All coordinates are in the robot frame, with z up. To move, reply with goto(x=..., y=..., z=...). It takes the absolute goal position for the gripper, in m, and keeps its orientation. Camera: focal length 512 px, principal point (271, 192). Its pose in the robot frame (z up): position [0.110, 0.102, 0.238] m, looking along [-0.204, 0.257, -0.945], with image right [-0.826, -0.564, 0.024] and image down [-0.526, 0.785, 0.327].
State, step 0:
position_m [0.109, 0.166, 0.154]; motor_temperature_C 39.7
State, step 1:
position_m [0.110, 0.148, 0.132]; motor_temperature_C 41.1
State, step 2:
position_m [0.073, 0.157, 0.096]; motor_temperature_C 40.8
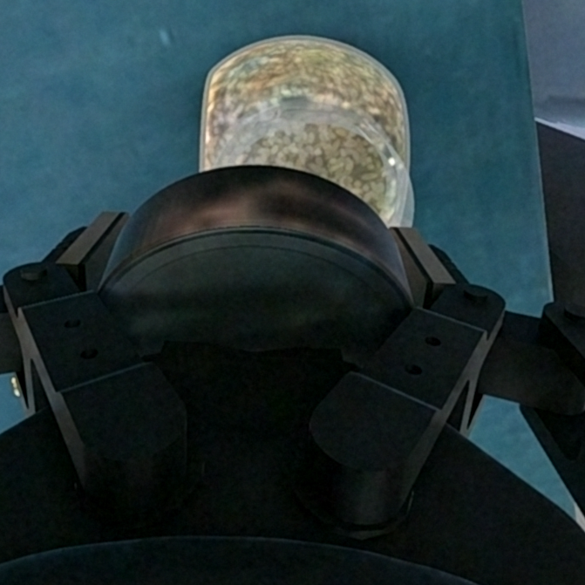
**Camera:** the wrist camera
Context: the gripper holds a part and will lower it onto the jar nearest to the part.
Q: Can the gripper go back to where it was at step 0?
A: goto(x=0.109, y=0.166, z=0.154)
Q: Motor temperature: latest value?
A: 40.8 C
